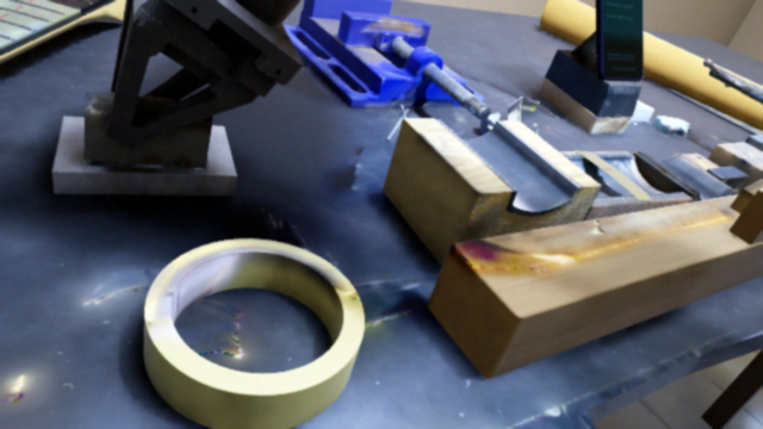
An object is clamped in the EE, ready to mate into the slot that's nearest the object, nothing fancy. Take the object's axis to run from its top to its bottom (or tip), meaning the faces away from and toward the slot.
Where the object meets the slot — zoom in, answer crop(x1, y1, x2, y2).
crop(50, 30, 260, 240)
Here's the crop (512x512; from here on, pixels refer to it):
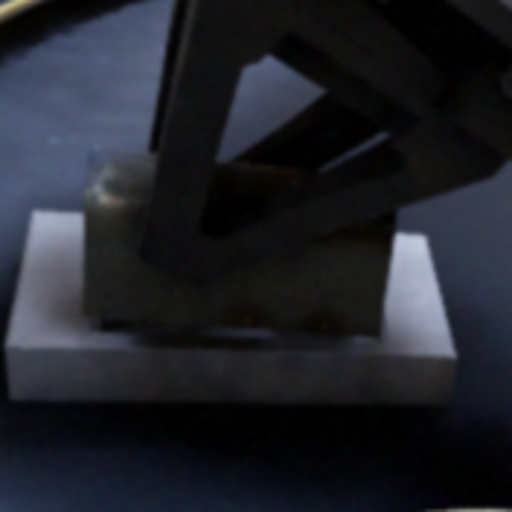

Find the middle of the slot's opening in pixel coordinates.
x=245, y=313

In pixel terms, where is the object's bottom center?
x=238, y=305

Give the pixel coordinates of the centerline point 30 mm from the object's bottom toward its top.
x=248, y=192

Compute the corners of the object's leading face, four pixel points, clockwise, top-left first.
x=88, y=269, x=373, y=294, x=381, y=339, x=83, y=317

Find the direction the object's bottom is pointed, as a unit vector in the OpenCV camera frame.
[-0.31, 0.78, 0.55]

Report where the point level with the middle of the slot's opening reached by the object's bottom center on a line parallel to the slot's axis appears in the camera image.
x=237, y=317

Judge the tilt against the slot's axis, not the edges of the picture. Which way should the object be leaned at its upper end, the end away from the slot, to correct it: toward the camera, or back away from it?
Back away from it

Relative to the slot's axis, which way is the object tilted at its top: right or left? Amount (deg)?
right, 3.2°

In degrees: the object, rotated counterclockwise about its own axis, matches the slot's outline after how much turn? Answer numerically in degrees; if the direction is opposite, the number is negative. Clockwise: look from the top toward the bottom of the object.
-0.4

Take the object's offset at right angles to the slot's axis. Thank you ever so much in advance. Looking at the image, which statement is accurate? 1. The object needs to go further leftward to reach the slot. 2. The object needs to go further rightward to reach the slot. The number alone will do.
2

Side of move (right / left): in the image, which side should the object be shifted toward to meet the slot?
Right

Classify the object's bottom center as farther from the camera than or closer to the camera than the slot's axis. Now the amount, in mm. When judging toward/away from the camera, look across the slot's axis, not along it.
closer, 2 mm
